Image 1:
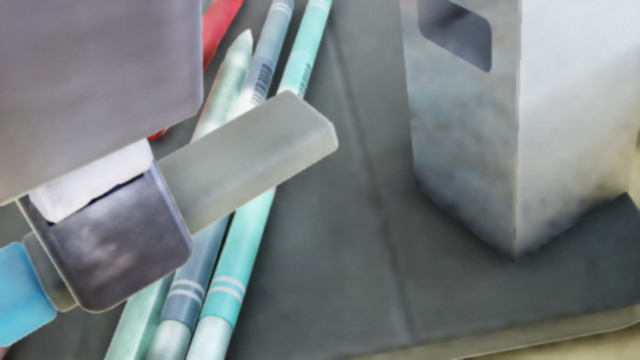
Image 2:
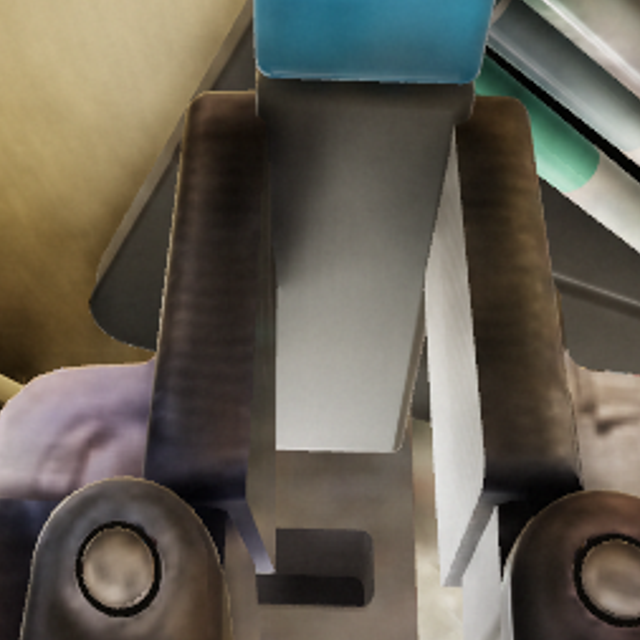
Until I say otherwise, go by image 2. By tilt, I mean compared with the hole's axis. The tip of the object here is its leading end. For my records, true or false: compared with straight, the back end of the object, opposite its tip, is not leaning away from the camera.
False
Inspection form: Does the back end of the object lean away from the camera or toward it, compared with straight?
The back end leans 5° away from the camera.
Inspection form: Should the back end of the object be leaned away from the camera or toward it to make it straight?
The back end should be leaned 5° toward the camera.
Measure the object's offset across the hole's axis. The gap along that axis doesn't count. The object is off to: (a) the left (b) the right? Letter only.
b
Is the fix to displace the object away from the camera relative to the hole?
No
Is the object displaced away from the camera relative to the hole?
Yes
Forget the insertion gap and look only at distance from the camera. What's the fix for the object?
Move it toward the camera.
